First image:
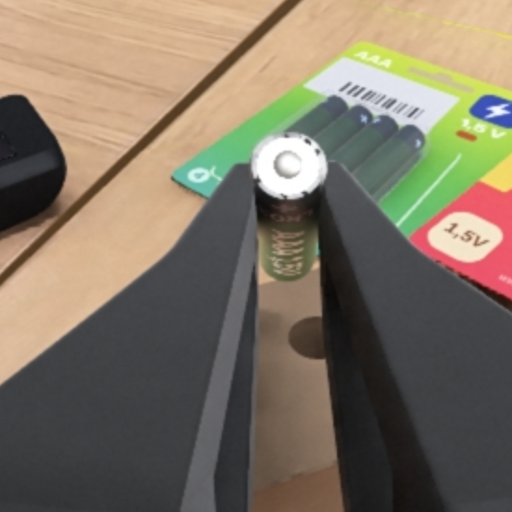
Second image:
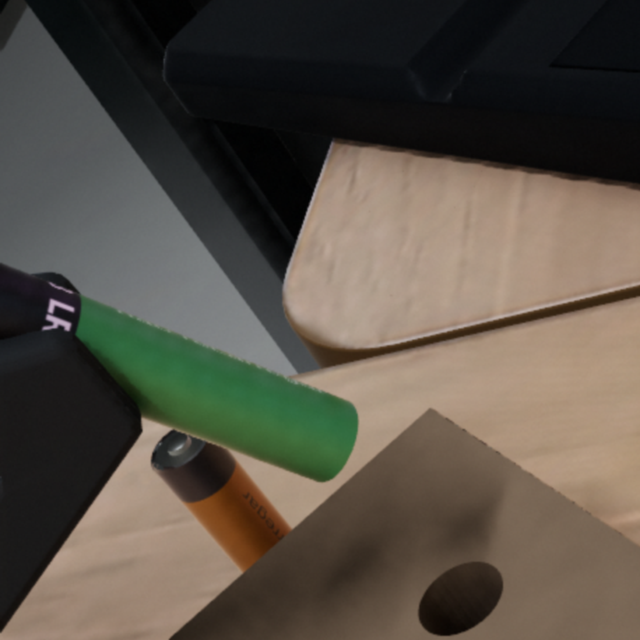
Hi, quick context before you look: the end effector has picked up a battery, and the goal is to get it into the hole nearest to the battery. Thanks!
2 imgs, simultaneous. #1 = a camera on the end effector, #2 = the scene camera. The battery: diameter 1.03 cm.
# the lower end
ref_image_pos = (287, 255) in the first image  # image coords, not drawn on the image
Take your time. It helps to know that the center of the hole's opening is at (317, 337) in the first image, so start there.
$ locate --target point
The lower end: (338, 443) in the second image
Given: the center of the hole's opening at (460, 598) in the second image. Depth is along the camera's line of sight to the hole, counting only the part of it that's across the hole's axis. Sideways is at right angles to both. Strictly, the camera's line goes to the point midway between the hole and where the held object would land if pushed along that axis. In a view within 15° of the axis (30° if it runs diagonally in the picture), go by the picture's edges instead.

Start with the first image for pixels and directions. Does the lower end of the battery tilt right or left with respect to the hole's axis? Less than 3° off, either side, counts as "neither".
neither
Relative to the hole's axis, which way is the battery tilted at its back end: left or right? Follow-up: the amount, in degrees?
right, 1°
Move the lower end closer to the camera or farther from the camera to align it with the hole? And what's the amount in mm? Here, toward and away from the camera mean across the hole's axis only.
farther, 2.4 mm
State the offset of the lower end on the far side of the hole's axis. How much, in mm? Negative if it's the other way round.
-2.4
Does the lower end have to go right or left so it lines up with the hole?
right
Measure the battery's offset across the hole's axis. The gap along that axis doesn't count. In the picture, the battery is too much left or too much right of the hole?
Too much left
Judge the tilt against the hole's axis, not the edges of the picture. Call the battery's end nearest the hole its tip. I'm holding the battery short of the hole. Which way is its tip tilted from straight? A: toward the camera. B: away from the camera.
B
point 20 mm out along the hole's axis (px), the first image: (320, 267)
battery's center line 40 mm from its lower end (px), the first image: (287, 175)
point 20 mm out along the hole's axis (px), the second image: (384, 495)
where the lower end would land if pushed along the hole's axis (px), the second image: (435, 575)
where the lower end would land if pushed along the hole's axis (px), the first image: (286, 345)
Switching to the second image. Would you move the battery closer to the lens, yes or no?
Yes
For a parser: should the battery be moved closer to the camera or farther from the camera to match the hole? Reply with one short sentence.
It should be moved closer to the camera.
